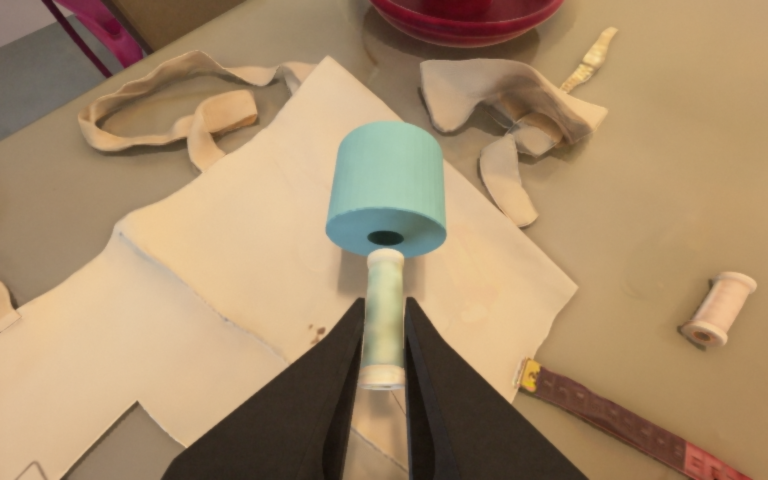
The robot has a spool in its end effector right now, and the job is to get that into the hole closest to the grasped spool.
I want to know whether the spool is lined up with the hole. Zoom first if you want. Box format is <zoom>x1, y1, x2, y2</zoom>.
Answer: <zoom>270, 180, 520, 430</zoom>
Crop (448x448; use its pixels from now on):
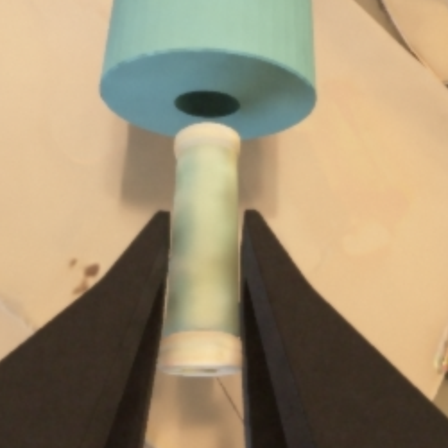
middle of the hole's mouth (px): (207, 105)
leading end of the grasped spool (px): (207, 138)
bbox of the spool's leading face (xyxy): [175, 120, 239, 154]
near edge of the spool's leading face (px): (208, 120)
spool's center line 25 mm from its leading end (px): (205, 224)
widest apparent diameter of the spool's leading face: 65 px
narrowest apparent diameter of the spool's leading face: 34 px
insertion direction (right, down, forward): [0.05, -0.91, 0.40]
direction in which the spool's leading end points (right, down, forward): [0.03, -0.81, 0.58]
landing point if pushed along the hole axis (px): (209, 104)
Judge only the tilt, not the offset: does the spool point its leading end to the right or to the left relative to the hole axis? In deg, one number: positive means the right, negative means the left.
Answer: -1
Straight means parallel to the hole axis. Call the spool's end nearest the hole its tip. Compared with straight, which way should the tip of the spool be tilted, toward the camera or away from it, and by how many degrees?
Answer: Toward the camera, 12°
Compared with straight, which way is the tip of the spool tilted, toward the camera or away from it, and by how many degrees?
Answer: Away from the camera, 12°
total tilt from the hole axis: 12 degrees
